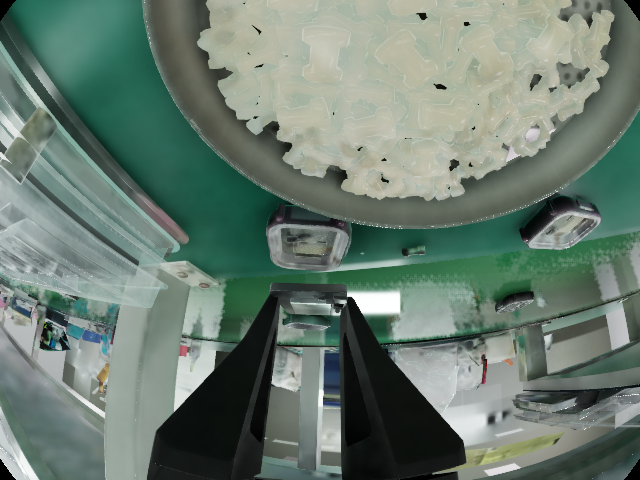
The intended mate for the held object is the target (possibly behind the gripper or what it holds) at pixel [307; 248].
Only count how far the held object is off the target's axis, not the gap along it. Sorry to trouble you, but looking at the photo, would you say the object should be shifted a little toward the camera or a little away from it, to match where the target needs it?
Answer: toward

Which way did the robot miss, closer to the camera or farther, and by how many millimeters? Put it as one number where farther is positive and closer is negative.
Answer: +2.1 mm

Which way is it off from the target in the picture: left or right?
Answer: Right

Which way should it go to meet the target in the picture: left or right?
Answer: Left
